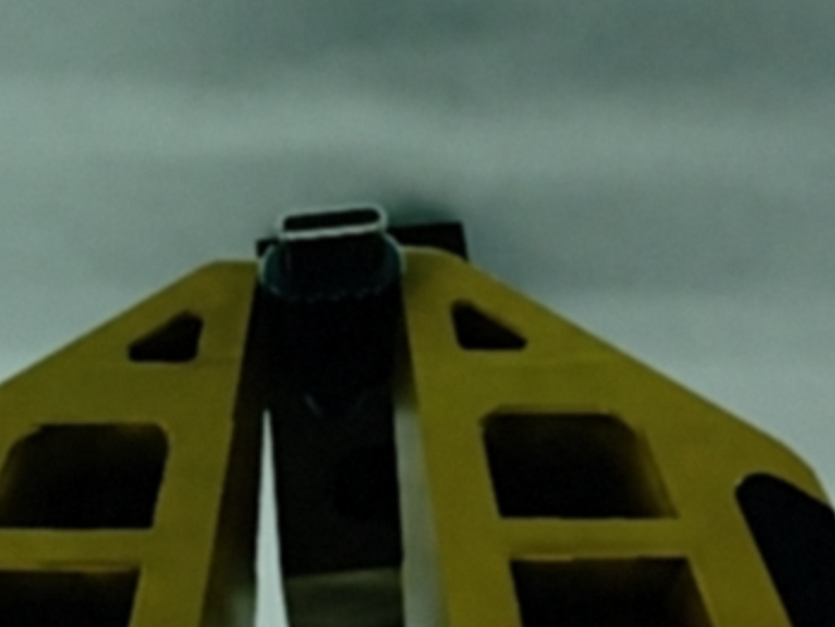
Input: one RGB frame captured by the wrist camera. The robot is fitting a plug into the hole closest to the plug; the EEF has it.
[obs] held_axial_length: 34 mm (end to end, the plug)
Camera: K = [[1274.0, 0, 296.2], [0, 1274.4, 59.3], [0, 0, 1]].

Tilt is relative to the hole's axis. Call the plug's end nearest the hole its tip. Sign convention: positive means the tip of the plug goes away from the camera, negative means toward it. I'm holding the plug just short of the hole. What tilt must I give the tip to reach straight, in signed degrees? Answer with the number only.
-2
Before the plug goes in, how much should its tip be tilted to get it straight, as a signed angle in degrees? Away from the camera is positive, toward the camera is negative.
-2°
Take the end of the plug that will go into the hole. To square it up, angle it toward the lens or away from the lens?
Toward the lens
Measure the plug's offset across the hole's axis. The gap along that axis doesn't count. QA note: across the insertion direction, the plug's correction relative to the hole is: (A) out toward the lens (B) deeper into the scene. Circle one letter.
A
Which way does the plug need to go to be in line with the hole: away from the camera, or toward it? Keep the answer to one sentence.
It needs to go toward the camera.
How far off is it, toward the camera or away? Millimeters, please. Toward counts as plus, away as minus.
-3.2 mm
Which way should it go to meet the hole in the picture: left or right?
Right
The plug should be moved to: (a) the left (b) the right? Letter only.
b
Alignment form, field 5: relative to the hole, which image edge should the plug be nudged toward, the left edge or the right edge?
Right edge
